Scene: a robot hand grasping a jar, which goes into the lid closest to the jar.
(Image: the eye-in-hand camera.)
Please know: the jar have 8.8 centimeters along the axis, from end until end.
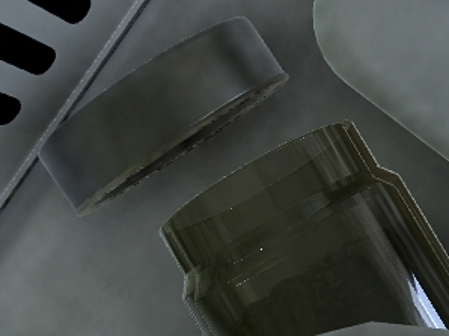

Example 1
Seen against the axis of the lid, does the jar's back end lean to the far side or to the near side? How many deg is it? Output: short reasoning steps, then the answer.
If it were straight, the jar would be seen about 91° from end-on
It's seen about 82° from end-on
Its back end leans 91 - 82 = 9° to the near side, so its leading end points to the far side
Answer: 9 degrees to the near side
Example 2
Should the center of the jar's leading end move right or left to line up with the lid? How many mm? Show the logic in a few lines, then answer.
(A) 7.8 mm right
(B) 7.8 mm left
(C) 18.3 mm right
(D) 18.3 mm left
Leading end at [255, 177], lid at [183, 147]
Gap along the axis ≈ 11.9 mm
Pushed straight in, it lands at [219, 123]
Its miss has a component of 43.0 px right
Scale that way ≈ 5.5 px/mm
Offset = 43.0 / 5.5 = 7.8 mm
Answer: B
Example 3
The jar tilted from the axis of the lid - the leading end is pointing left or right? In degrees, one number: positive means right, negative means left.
4
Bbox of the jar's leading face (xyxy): [158, 117, 351, 233]
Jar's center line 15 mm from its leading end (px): [297, 248]
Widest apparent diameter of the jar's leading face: 223 px
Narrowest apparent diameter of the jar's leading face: 32 px
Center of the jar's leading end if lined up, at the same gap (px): [220, 201]
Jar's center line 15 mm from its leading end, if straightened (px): [301, 245]
